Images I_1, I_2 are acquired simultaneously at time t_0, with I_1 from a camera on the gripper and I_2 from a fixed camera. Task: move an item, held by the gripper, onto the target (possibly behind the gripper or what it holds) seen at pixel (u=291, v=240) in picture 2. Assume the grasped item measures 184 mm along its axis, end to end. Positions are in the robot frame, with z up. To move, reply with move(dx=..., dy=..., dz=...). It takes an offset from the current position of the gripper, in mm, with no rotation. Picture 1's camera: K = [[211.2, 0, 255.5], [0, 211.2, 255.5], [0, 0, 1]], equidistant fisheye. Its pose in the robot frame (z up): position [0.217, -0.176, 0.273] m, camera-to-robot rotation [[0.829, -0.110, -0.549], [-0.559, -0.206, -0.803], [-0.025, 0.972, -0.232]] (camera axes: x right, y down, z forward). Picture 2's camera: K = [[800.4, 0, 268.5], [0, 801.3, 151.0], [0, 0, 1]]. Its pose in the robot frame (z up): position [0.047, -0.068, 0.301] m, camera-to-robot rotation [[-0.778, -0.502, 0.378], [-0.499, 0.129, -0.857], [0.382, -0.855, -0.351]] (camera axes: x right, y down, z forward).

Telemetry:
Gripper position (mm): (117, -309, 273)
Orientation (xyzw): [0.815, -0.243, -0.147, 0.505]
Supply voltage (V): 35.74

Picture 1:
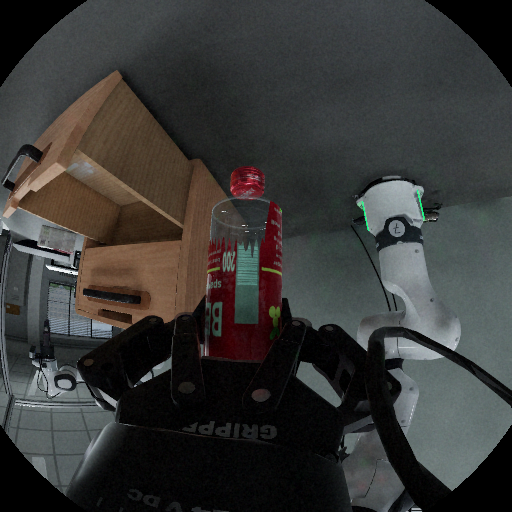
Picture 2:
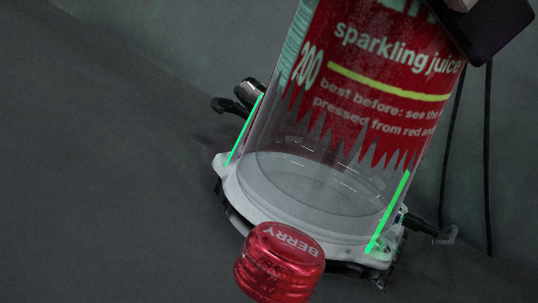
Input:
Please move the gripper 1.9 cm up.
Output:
move(dx=0, dy=0, dz=19)
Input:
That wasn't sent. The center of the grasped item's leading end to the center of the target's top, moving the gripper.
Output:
move(dx=0, dy=1, dz=-14)
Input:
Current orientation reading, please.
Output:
[0.815, -0.243, -0.147, 0.505]
